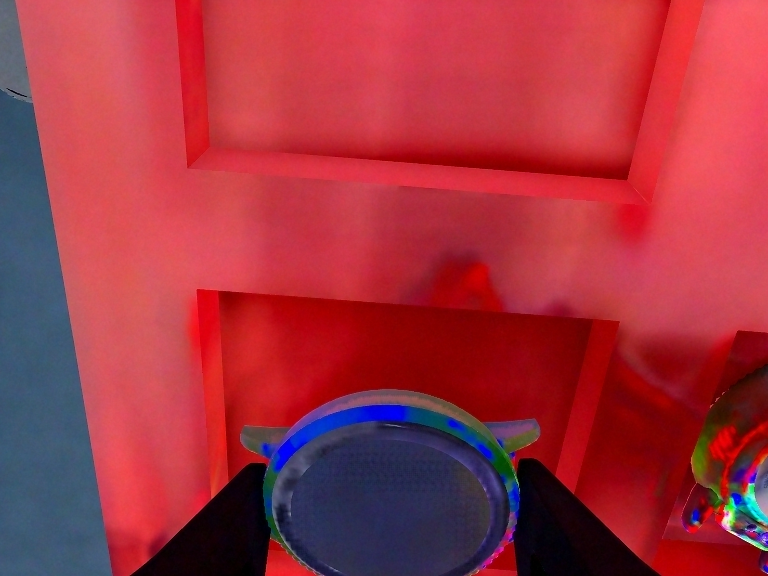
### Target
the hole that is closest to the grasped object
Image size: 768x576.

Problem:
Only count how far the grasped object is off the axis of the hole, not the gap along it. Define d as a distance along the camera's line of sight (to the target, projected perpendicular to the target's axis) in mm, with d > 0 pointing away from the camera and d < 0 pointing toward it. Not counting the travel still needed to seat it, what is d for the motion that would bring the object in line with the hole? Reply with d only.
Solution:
-3
